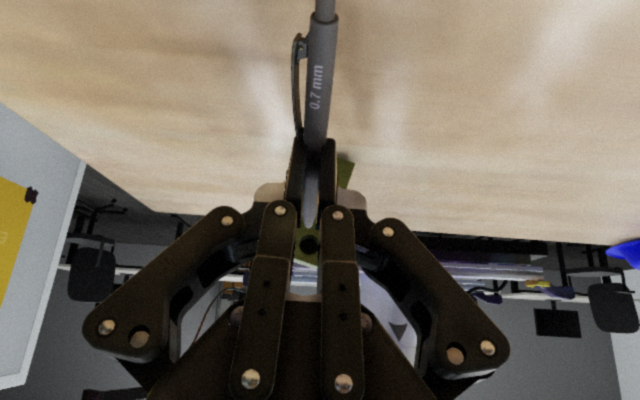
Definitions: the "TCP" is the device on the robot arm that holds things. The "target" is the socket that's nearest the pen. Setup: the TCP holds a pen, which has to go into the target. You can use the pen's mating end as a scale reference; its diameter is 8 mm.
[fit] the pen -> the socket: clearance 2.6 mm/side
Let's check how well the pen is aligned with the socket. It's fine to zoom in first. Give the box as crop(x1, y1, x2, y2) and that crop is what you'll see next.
crop(250, 180, 350, 280)
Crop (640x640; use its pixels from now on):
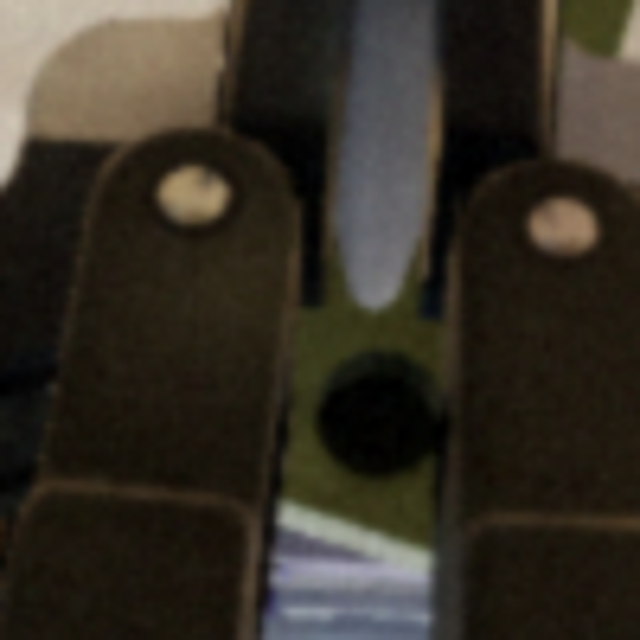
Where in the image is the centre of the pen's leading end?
x=373, y=292
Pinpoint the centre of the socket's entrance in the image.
x=379, y=413
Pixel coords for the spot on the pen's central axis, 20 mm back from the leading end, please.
x=379, y=173
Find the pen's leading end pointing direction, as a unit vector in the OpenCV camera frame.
[-0.05, 0.57, 0.82]
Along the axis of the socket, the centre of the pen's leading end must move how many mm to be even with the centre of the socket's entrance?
Unclear when looking along the axis: about 18 to 43 mm. A side view would settle it.
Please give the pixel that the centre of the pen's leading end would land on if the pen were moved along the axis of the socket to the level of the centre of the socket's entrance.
x=367, y=340
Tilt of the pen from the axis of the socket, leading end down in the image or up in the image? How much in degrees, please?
down, 18.0 deg
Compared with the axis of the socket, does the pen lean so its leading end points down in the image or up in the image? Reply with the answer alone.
down
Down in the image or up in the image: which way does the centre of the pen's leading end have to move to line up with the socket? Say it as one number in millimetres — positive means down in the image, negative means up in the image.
7.6
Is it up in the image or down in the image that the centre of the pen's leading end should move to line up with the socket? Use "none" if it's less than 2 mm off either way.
down
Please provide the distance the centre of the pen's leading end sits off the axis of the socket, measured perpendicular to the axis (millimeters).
7.7 mm
